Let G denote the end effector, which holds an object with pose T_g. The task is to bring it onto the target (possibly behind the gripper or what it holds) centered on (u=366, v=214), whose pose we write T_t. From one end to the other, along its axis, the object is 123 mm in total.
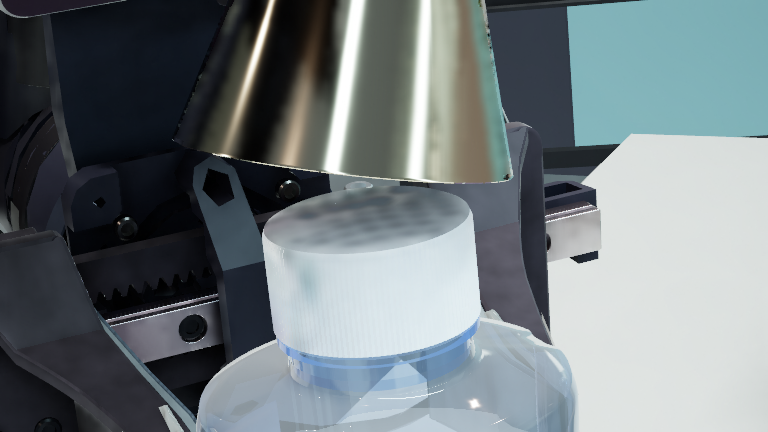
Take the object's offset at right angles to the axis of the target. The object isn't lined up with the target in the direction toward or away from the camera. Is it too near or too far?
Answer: Too near
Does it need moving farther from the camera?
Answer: Yes.
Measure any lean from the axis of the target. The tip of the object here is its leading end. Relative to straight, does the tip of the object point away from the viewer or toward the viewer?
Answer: toward
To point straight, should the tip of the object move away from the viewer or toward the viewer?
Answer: away
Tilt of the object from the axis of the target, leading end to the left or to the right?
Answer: left
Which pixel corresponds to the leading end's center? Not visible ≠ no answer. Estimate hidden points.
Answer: [343, 156]
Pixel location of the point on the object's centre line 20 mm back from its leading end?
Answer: [357, 26]
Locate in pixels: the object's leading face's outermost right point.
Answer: [512, 175]
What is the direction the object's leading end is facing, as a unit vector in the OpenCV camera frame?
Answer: [-0.11, 0.98, 0.13]
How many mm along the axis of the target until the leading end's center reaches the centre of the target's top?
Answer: 11.6 mm
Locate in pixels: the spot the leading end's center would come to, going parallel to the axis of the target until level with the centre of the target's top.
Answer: [350, 227]
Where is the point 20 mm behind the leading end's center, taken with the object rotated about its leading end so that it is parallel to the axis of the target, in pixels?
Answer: [330, 29]
